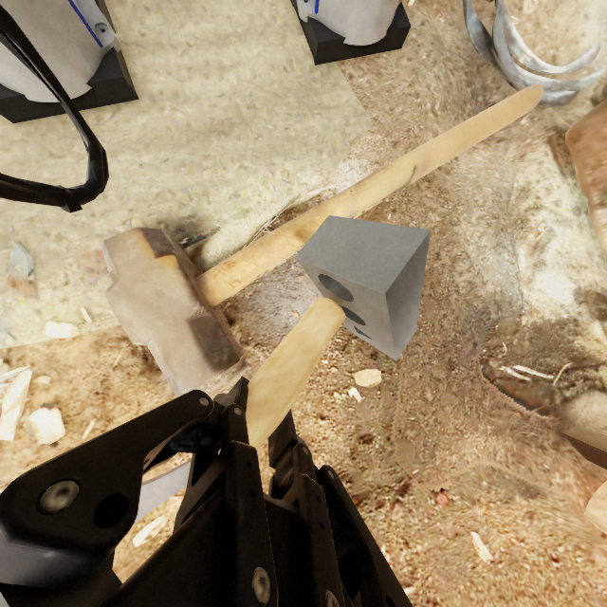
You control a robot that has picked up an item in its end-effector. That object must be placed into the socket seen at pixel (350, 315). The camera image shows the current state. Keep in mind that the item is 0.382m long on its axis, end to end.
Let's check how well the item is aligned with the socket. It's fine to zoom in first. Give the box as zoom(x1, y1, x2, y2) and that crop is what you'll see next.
zoom(230, 210, 450, 430)
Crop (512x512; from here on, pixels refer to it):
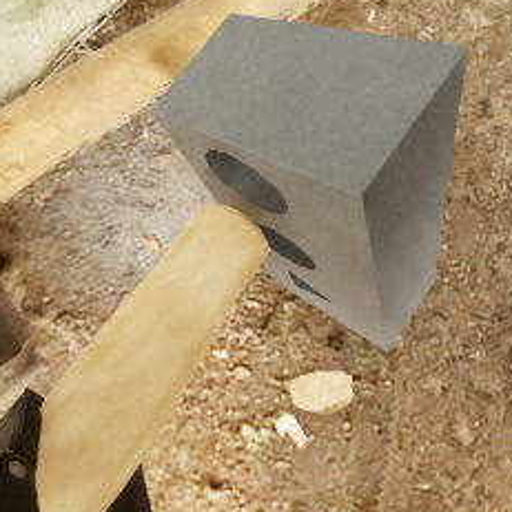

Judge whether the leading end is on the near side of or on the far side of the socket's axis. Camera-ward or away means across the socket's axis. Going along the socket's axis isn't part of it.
Near side

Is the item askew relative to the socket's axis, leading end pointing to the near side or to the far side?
Far side

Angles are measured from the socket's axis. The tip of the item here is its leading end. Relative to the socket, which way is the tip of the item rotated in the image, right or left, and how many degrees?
Left, 3 degrees

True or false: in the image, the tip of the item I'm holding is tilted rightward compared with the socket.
False

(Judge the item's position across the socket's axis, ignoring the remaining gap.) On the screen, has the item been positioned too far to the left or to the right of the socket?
It has been positioned too far to the left.

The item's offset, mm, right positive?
-19.6 mm
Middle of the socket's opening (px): [281, 246]
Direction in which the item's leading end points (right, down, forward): [0.58, -0.75, 0.32]
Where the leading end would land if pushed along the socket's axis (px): [250, 208]
